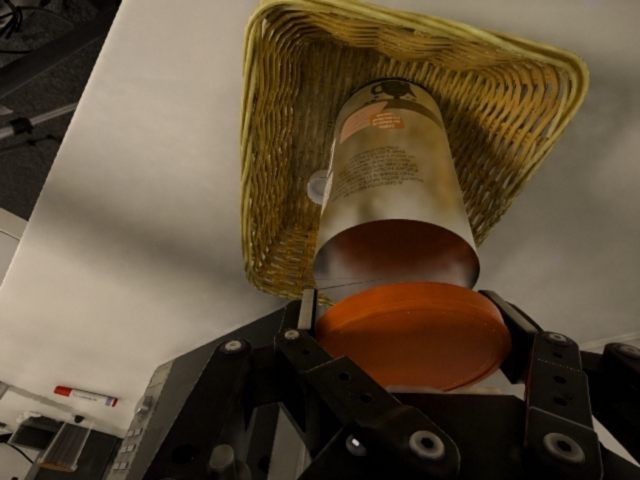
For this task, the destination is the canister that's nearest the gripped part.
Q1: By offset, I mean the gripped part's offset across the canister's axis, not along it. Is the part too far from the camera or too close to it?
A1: Too far from the camera, by 8 mm.
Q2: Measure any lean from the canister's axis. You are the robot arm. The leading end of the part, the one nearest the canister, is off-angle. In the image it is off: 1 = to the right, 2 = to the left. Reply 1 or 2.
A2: 2
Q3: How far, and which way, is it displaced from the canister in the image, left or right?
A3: 3 mm right
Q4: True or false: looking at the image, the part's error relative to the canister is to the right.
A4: True
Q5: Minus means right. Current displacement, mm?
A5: -3 mm
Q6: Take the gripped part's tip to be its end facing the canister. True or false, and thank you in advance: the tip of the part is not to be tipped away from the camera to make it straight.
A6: True
